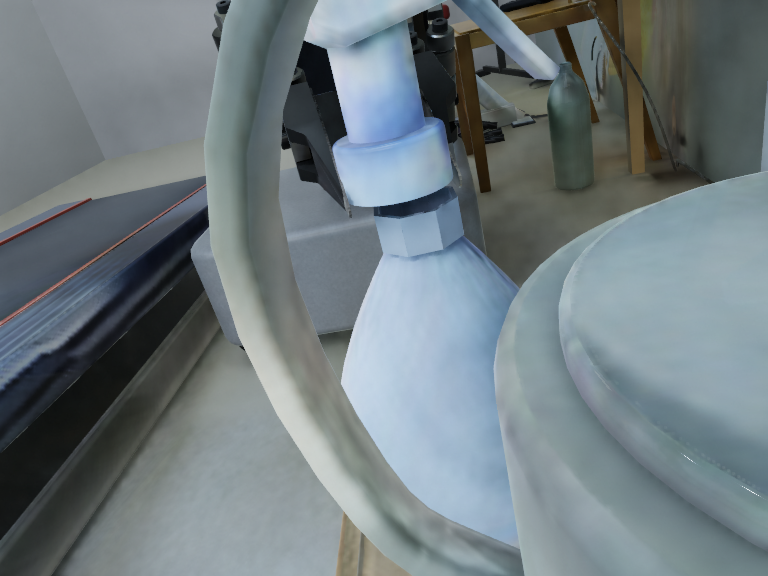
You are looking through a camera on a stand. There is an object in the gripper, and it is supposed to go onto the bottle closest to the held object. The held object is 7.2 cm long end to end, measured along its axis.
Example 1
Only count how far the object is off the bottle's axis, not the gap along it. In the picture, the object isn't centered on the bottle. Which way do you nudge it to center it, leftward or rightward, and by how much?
Rightward, 3.5 mm
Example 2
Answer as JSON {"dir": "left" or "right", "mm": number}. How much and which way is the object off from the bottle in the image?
{"dir": "left", "mm": 3.5}
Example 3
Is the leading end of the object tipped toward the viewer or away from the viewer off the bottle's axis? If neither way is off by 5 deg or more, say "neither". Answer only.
neither
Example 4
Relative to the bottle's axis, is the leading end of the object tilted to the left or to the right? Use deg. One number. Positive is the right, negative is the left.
-1
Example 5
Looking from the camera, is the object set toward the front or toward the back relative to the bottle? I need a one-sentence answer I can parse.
It is set toward the front.
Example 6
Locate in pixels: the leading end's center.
(398, 186)
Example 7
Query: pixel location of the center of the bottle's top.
(413, 200)
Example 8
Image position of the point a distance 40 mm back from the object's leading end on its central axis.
(367, 40)
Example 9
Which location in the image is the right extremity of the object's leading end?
(452, 174)
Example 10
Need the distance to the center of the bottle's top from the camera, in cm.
17.0 cm
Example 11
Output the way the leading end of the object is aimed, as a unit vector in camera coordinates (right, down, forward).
[0.21, 0.88, 0.43]
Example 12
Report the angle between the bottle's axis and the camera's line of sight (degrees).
71 deg
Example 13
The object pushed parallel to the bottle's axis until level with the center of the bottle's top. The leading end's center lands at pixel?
(403, 206)
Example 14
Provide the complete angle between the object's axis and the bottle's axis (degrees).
1 deg
